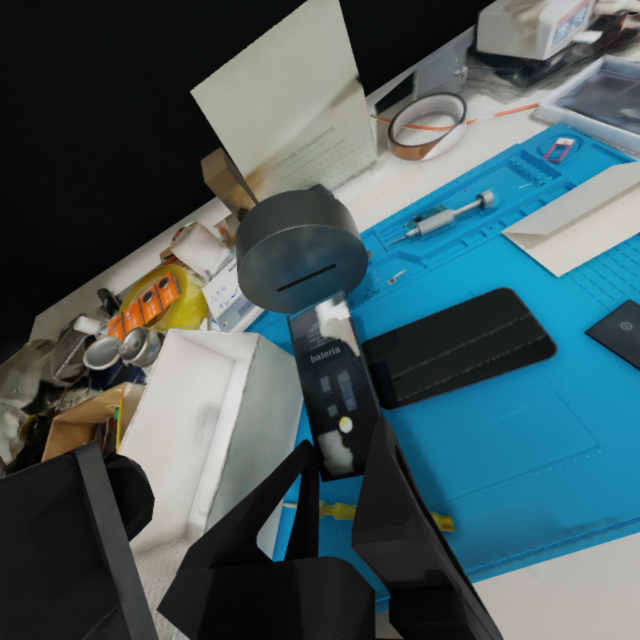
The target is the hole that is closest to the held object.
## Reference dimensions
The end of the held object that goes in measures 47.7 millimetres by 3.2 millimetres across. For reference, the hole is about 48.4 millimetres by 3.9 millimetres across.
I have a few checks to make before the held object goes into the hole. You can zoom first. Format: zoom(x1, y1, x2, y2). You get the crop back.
zoom(160, 180, 490, 510)
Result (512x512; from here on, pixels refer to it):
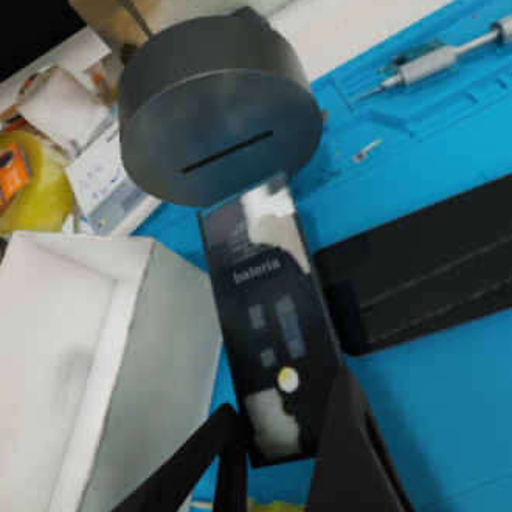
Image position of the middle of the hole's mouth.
[225, 152]
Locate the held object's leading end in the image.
[238, 192]
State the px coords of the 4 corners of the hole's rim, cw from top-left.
[178, 170], [271, 129], [274, 134], [183, 174]
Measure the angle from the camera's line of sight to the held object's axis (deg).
65
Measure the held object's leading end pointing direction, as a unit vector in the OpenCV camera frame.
[-0.24, -0.90, 0.37]
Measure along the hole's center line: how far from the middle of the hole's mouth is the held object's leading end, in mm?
20 mm
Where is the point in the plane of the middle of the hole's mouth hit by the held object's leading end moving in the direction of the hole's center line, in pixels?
[230, 158]
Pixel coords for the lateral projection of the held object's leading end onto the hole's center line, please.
[233, 187]
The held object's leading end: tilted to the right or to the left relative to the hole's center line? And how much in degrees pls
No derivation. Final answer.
1 deg left
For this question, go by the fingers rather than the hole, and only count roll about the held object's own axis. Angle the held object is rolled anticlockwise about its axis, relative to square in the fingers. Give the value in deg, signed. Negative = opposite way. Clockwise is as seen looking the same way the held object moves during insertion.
0
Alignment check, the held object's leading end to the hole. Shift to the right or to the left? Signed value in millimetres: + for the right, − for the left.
-2
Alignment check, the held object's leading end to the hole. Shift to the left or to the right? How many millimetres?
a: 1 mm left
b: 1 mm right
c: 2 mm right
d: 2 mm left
d
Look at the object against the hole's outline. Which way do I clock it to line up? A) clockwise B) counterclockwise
A
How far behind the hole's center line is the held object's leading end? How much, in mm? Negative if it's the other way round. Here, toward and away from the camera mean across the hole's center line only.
+5
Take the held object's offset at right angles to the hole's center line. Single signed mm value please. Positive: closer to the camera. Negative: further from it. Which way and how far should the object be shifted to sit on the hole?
5
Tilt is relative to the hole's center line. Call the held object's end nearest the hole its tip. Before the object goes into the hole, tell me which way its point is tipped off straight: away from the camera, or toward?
Toward
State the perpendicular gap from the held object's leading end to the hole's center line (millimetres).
5
